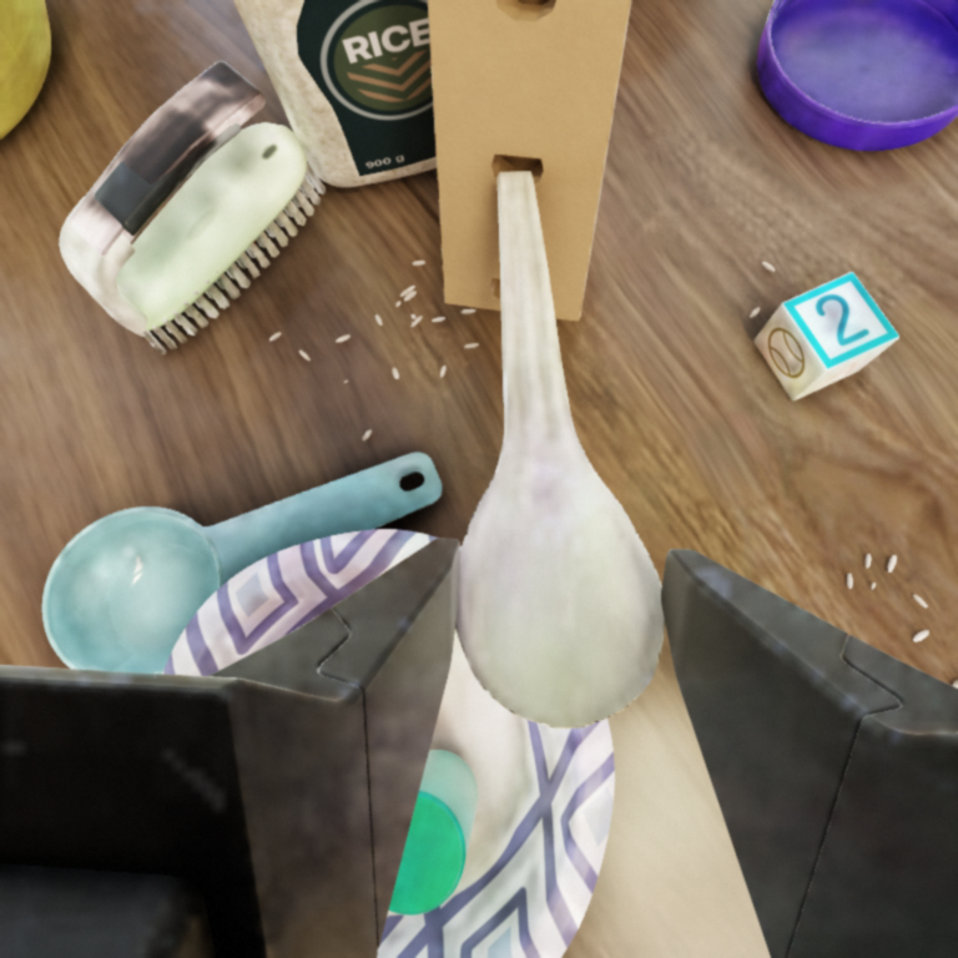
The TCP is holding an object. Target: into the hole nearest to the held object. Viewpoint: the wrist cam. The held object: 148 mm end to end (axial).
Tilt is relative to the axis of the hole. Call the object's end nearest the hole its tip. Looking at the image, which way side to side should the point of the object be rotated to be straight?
Right

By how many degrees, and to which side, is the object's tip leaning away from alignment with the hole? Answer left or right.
15 degrees, left
